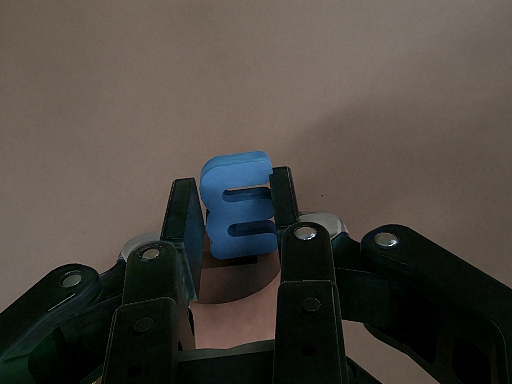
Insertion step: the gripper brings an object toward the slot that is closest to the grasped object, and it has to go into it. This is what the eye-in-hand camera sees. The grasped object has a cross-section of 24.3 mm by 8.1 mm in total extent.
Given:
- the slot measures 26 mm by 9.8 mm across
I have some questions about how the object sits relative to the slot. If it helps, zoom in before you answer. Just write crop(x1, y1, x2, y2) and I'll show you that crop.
crop(160, 90, 350, 280)
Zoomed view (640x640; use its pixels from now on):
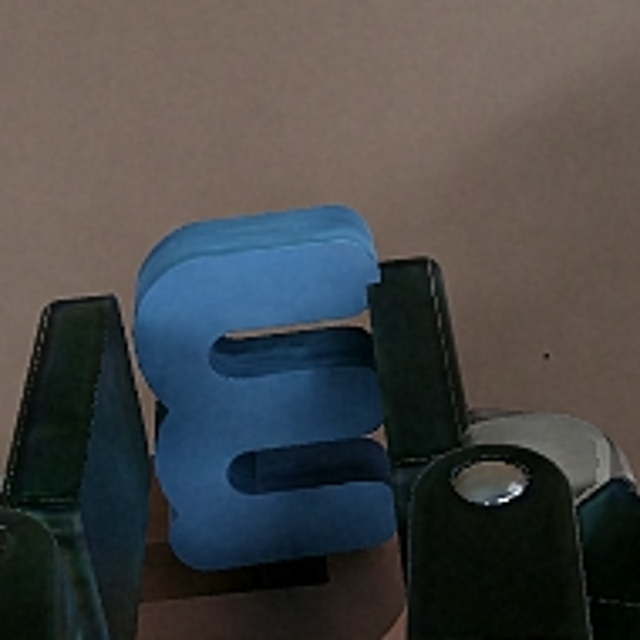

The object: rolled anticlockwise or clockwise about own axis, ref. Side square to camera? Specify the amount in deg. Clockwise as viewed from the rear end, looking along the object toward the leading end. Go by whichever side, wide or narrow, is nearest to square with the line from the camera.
Clockwise, 1 degree

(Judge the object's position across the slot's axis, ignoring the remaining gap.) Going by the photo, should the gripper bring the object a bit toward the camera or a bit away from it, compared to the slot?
A bit toward the camera, 1.5 mm.

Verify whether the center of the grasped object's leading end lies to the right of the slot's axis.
Yes

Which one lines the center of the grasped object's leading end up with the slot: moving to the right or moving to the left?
Left

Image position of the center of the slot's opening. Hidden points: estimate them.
(203, 566)

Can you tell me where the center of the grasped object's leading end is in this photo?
(286, 539)

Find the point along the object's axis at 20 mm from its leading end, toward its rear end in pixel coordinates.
(266, 380)

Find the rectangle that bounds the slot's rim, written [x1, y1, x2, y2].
[77, 525, 328, 609]

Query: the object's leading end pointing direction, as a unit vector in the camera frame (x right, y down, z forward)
[0.09, 0.86, 0.51]

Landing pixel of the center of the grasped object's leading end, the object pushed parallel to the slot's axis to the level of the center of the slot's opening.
(287, 544)
